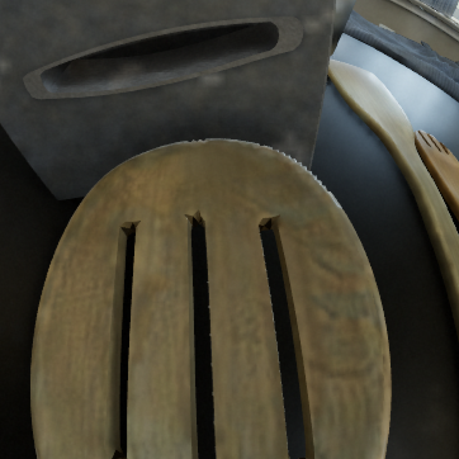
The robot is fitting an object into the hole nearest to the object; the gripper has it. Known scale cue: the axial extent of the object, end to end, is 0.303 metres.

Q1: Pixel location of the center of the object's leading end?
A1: [195, 143]

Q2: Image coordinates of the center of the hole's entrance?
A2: [151, 61]

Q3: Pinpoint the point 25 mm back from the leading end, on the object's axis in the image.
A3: [192, 225]

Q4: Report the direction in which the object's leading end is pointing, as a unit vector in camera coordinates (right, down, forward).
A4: [-0.02, -0.82, 0.57]

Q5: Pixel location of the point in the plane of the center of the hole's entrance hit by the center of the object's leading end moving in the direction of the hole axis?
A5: [195, 123]

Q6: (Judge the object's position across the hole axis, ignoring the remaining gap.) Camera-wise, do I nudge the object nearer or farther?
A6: nearer

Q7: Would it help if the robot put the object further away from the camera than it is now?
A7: No

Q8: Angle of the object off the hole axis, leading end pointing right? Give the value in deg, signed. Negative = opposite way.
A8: +1

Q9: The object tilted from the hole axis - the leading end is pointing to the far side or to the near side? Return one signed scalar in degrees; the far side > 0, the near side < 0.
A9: +1

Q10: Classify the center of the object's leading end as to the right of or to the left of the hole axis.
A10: Right

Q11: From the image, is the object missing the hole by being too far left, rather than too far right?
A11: No
